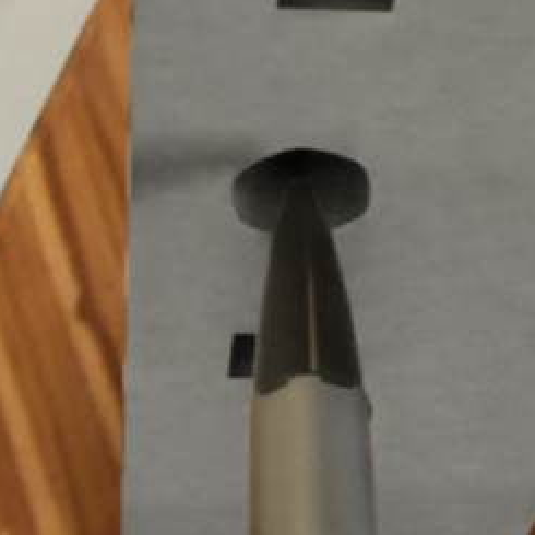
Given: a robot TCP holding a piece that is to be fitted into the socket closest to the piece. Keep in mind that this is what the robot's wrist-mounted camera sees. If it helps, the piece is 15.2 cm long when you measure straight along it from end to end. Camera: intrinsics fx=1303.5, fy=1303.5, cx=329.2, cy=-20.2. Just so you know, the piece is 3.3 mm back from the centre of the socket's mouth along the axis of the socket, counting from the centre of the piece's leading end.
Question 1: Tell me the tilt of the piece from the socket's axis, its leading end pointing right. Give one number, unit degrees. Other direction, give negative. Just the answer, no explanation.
1
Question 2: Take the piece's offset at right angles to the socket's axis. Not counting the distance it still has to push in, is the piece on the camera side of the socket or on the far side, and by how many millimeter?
On the camera side, 6 mm.
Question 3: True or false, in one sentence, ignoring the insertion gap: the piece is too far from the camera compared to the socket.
False, it is not too far from the camera.
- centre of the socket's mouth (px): [301, 195]
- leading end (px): [299, 181]
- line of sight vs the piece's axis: 54°
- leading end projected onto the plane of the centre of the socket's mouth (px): [297, 147]
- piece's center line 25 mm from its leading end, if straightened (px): [317, 504]
